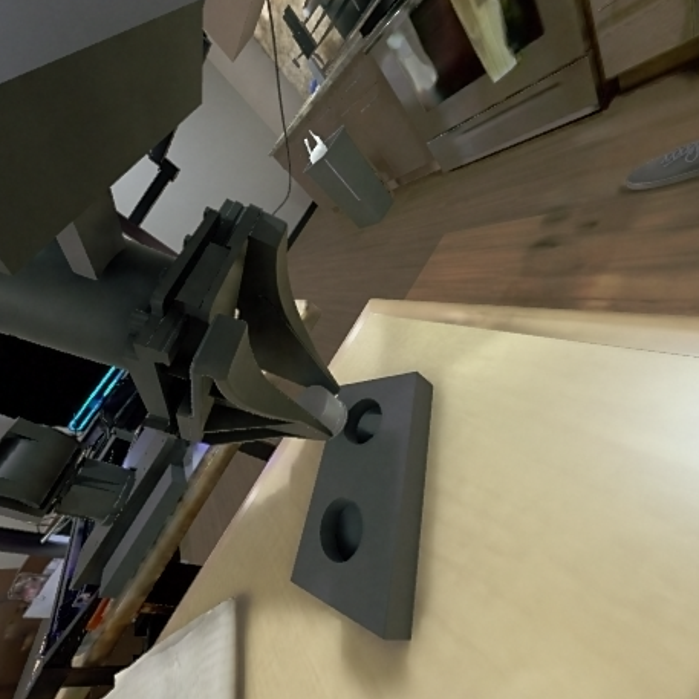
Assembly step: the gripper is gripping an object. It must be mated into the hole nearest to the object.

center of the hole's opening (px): (361, 420)
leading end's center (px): (328, 419)
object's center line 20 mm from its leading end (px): (311, 406)
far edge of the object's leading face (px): (314, 410)
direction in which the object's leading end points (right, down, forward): [0.57, 0.53, 0.62]
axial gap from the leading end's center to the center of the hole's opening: 10.8 mm
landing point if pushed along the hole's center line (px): (338, 424)
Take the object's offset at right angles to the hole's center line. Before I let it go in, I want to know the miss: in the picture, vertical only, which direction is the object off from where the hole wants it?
Down
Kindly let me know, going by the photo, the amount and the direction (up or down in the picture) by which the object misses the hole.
Down, 10.8 mm
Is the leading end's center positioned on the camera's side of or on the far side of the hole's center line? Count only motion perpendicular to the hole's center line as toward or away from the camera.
far side
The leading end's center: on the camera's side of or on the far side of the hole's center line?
far side
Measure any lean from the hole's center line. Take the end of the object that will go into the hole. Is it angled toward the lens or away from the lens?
Away from the lens
